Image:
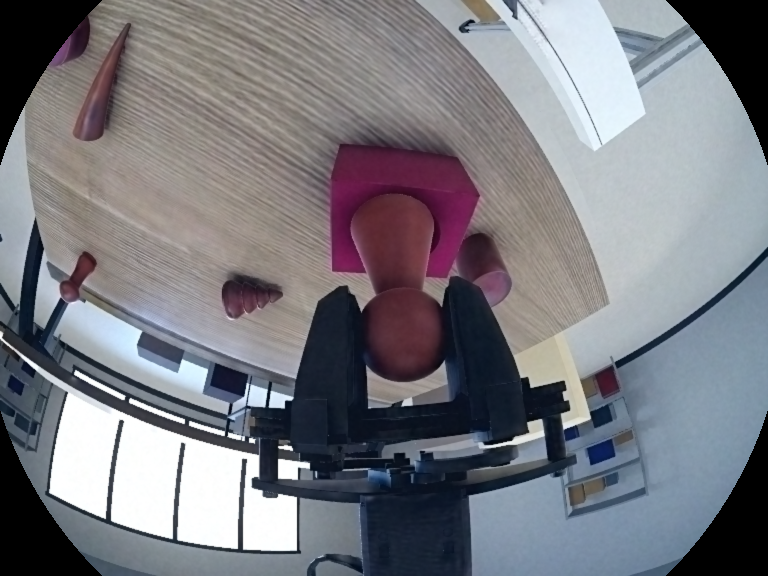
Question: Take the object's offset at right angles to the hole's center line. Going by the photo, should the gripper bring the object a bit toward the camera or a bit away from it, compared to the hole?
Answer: A bit away from the camera, 8.3 mm.

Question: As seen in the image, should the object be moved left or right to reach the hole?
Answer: Right
